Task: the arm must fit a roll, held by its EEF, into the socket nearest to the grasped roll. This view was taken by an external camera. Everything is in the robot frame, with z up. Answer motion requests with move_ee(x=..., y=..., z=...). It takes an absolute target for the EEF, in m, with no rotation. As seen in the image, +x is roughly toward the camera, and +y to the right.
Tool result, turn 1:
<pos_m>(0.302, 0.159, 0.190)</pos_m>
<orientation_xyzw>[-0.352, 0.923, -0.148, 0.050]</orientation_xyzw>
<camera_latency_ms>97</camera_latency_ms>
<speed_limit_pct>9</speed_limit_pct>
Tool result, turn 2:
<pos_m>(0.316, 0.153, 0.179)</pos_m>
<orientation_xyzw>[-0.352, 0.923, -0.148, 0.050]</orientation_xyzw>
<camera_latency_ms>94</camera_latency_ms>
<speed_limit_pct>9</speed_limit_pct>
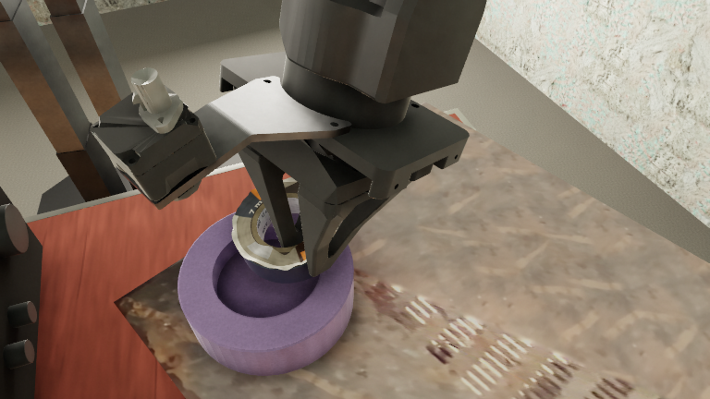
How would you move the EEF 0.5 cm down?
move_ee(x=0.316, y=0.153, z=0.174)

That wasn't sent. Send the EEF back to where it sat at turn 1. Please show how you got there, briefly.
Now at (0.316, 0.153, 0.179)
Move by (-0.014, 0.006, 0.011)
x: 0.316 - 0.014 = 0.302
y: 0.153 + 0.006 = 0.159
z: 0.179 + 0.011 = 0.190
Answer: move_ee(x=0.302, y=0.159, z=0.190)

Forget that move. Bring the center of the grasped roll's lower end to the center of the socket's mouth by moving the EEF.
move_ee(x=0.333, y=0.138, z=0.173)
